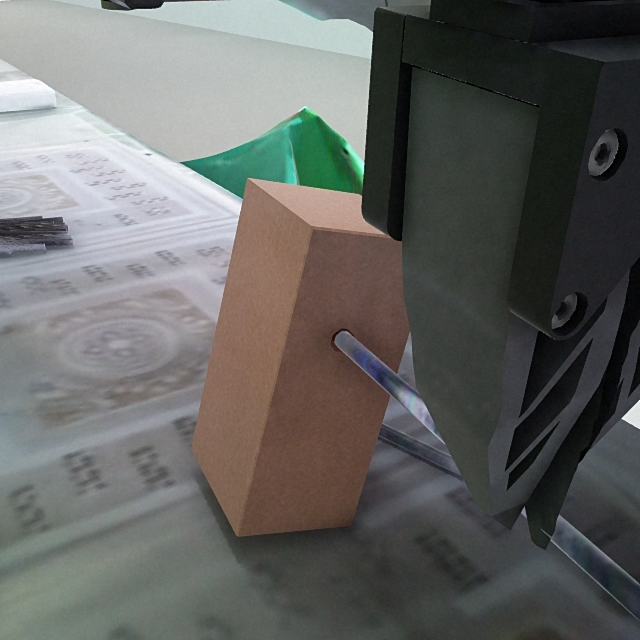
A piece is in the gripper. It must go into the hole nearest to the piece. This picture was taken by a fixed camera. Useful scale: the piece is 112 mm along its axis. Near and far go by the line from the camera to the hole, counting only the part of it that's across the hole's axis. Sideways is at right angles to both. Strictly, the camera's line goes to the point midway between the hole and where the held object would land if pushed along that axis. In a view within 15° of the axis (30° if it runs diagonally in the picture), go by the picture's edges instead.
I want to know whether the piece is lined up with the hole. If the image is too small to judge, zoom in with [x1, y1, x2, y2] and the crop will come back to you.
[310, 300, 410, 400]
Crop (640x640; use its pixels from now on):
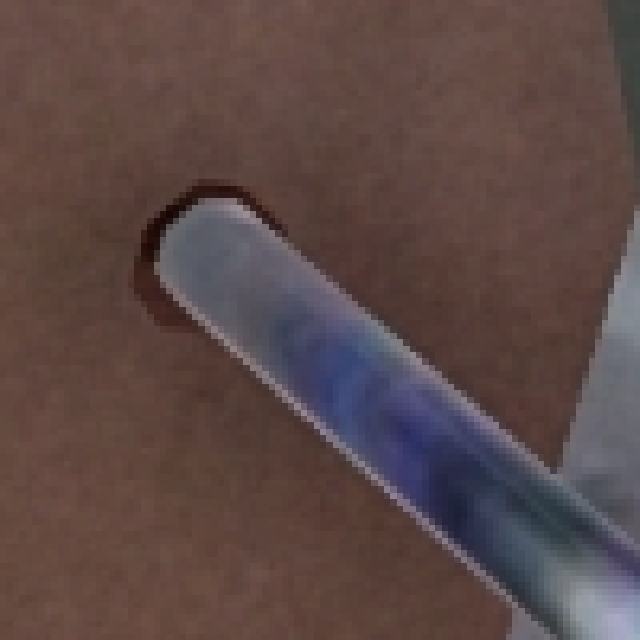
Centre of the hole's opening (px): (208, 257)
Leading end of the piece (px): (204, 248)
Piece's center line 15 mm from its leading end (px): (405, 426)
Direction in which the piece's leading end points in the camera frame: [-0.50, -0.44, 0.75]
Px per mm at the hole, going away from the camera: 18.9
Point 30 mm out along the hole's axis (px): (574, 610)
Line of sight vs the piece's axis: 44°
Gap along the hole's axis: 1.6 mm
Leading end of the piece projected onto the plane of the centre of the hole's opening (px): (187, 231)

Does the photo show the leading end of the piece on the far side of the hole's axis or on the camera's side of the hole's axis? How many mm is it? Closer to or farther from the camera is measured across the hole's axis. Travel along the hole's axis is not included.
1.8 mm to the camera's side

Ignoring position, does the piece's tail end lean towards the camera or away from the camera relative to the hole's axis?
Away

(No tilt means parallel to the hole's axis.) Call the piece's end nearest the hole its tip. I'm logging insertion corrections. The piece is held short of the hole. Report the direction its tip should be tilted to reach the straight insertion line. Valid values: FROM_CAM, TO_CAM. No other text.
FROM_CAM

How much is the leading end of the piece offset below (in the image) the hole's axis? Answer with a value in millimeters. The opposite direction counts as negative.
-0.1
